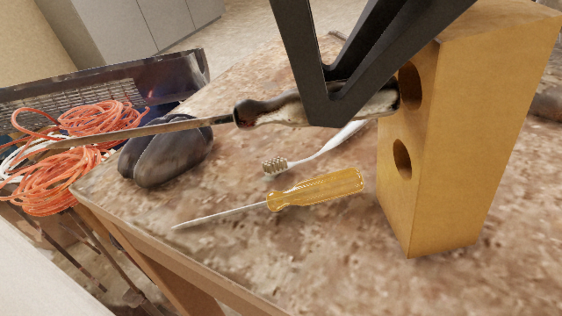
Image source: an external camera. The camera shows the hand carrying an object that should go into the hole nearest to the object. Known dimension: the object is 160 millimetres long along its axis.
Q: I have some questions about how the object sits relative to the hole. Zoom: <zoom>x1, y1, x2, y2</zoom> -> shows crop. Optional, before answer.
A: <zoom>220, 20, 490, 290</zoom>
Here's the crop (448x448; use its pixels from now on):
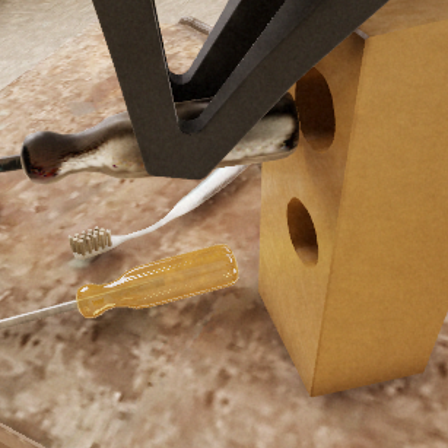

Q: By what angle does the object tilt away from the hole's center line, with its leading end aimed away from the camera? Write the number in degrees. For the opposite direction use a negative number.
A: -6

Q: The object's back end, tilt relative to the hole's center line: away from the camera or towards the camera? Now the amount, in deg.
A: Away, 6 deg

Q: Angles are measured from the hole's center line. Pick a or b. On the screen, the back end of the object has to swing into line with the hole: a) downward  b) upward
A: a

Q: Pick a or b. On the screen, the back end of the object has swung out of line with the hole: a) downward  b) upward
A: b

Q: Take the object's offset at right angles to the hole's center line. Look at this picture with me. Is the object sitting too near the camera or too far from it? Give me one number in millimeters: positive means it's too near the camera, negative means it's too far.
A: -5.8 mm

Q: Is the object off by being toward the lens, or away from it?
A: Away from the lens, 5.8 mm.

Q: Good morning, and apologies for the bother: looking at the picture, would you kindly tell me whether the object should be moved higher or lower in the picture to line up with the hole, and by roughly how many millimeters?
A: Higher, by 1.7 mm

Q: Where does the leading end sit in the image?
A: (296, 121)

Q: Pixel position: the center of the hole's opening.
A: (313, 110)

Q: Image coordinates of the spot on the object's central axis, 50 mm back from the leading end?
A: (97, 151)

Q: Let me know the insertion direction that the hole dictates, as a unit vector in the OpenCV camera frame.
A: [0.97, -0.22, -0.01]

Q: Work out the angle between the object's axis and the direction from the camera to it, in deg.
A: 75 deg

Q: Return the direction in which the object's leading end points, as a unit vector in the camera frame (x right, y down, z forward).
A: [0.99, -0.13, -0.11]

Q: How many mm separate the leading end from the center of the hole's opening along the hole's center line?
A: 2.3 mm

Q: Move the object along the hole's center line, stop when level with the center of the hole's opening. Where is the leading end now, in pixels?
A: (305, 119)

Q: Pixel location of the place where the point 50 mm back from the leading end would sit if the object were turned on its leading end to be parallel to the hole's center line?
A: (99, 166)

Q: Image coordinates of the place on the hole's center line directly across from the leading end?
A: (304, 112)
